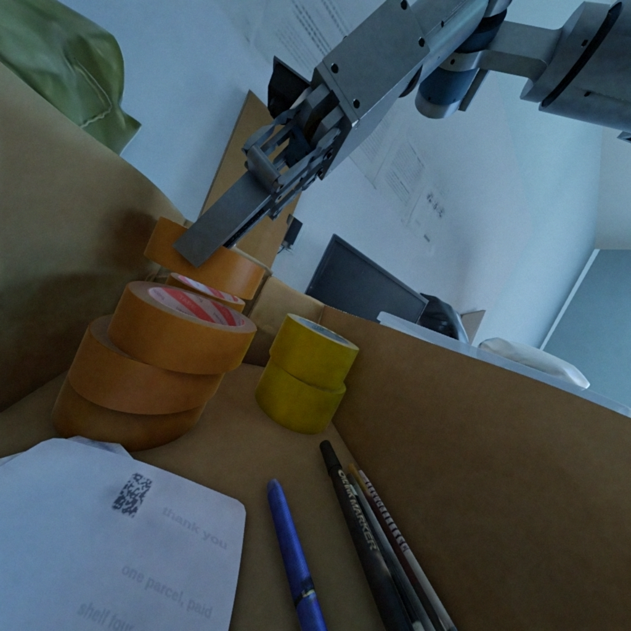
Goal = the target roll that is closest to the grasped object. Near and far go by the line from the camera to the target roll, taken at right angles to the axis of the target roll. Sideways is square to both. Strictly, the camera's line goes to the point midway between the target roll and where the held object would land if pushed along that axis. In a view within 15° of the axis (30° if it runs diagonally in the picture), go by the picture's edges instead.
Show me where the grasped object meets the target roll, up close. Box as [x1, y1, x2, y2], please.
[110, 180, 330, 400]
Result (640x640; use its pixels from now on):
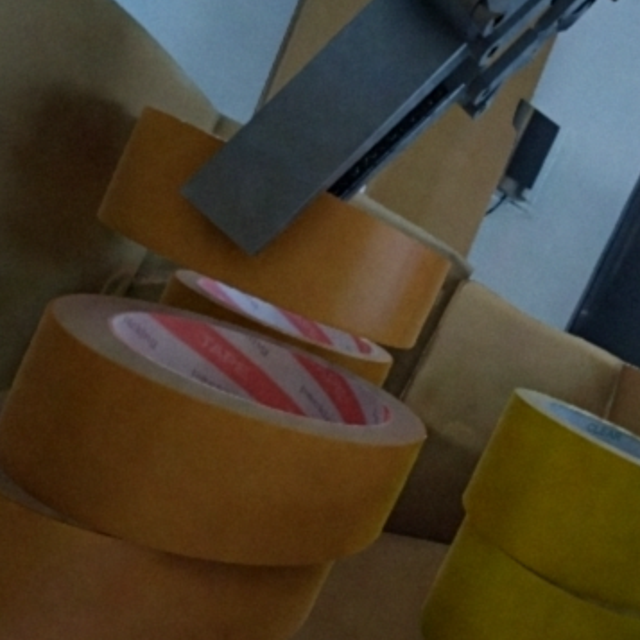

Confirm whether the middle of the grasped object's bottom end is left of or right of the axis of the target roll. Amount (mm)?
Left, 8 mm

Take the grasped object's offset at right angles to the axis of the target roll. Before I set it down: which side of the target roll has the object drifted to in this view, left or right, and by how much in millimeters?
Left, 8 millimeters

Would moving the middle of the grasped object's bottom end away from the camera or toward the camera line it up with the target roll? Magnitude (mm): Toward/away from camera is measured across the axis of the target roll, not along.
Can't tell exactly from this view: somewhere between 44 mm toward and 34 mm toward. I'd look again from closer, or from another side.

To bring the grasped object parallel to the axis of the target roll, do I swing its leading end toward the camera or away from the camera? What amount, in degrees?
0°

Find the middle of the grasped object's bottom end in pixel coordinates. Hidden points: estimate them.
[275, 286]

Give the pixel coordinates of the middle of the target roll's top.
[268, 369]

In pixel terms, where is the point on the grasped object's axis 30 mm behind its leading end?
[310, 209]

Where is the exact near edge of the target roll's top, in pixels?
[251, 419]

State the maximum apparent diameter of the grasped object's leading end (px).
341 px

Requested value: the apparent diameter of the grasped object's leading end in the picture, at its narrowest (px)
33 px

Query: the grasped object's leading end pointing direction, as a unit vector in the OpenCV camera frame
[-0.44, 0.90, 0.05]

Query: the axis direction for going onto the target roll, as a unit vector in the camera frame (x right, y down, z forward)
[-0.44, 0.90, 0.06]

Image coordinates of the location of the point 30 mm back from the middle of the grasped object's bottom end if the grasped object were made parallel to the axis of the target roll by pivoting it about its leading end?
[310, 209]

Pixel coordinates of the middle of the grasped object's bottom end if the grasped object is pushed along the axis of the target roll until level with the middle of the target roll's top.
[254, 334]
